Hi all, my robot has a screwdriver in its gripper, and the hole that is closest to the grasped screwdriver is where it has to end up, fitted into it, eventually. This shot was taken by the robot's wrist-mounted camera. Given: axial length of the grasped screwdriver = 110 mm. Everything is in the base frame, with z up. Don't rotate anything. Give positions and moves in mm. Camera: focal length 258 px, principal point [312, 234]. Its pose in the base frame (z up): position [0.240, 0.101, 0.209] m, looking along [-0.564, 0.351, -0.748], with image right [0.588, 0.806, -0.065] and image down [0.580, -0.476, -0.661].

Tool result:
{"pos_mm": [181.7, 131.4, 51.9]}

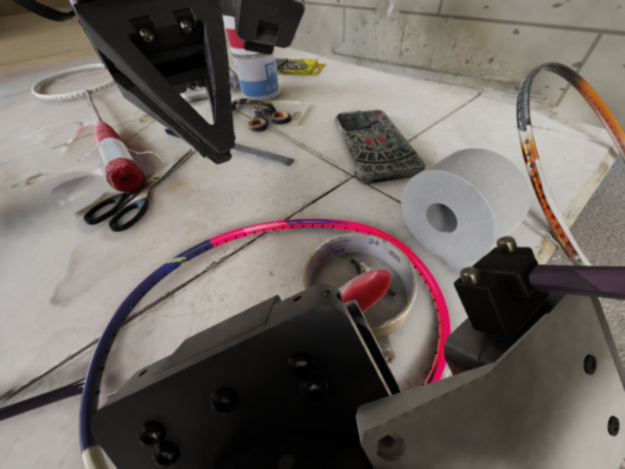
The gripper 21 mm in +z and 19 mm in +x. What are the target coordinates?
[200.7, 131.4, 72.9]

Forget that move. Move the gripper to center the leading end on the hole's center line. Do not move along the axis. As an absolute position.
[174.0, 131.4, 57.3]
